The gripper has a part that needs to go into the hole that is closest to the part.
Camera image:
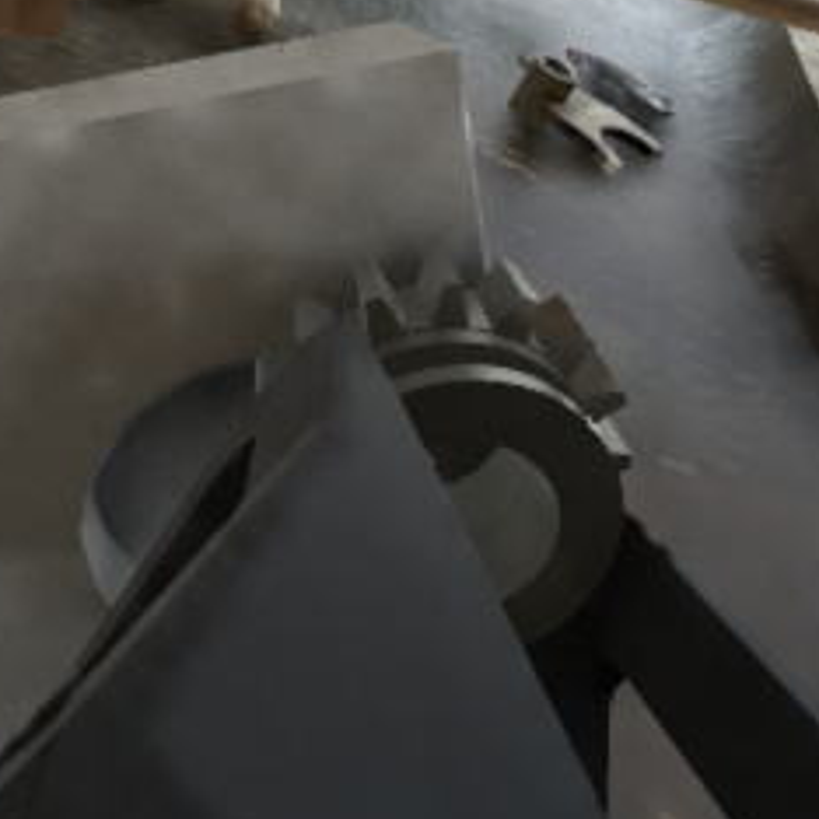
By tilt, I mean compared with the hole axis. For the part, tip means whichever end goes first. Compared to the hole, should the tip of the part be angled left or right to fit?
Left.
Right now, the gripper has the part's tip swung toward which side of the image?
Right
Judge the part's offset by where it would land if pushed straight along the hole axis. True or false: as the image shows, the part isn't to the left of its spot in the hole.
True
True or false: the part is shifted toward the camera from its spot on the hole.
True
